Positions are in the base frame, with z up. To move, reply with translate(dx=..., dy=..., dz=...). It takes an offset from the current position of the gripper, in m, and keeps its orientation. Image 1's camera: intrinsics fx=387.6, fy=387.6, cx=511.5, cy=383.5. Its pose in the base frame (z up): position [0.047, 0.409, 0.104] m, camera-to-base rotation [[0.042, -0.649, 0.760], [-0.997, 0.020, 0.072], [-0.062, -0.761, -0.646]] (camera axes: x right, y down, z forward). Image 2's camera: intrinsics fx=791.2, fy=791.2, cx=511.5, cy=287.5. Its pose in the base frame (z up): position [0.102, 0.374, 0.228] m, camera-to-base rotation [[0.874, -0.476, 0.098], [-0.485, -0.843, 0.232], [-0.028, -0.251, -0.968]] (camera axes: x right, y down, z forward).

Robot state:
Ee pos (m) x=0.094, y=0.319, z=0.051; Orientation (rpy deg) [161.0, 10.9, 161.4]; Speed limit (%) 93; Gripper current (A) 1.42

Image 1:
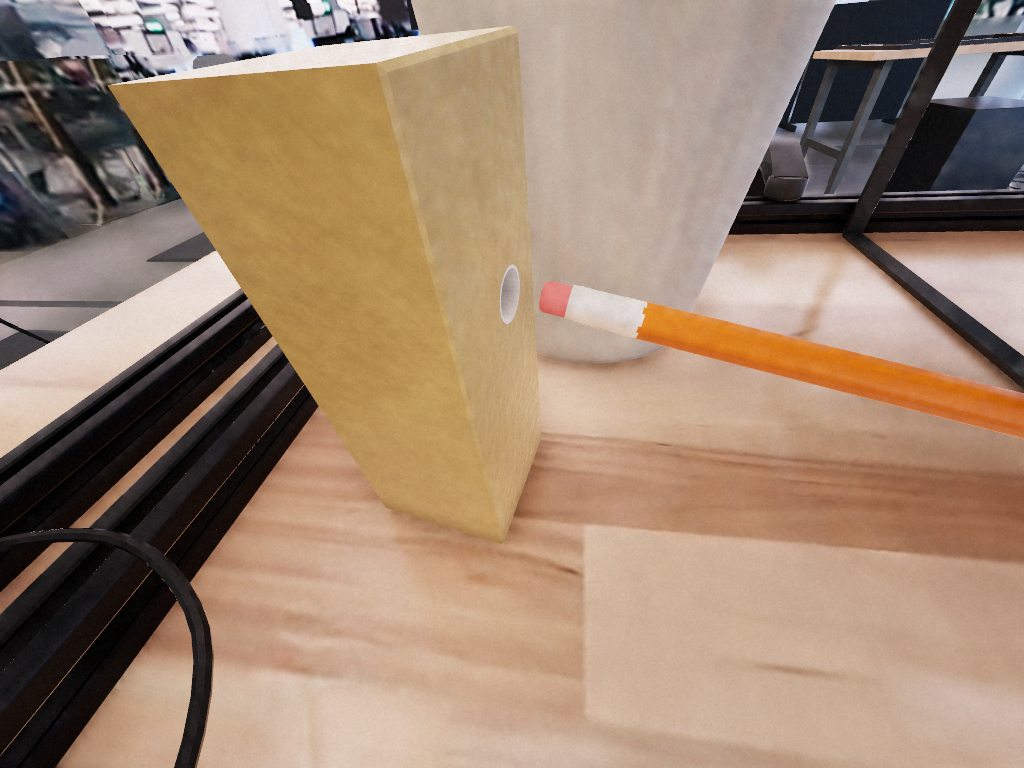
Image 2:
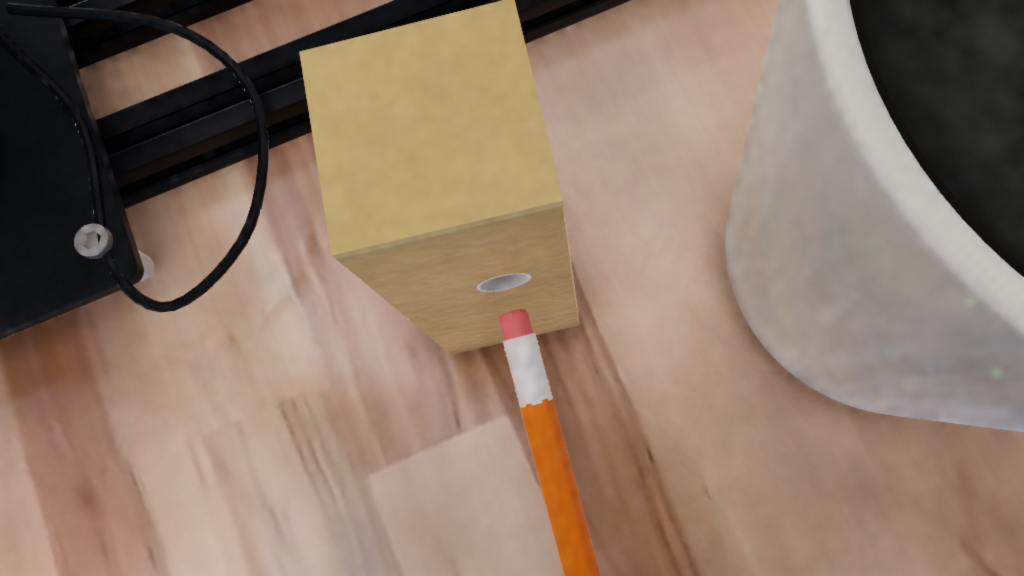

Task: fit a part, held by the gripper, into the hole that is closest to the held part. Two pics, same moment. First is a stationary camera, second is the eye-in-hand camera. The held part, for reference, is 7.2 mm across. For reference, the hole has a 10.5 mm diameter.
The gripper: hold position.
translate(dx=0.000, dy=0.000, dz=0.000)
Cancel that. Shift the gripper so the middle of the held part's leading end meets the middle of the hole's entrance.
translate(dx=0.002, dy=0.006, dz=0.000)
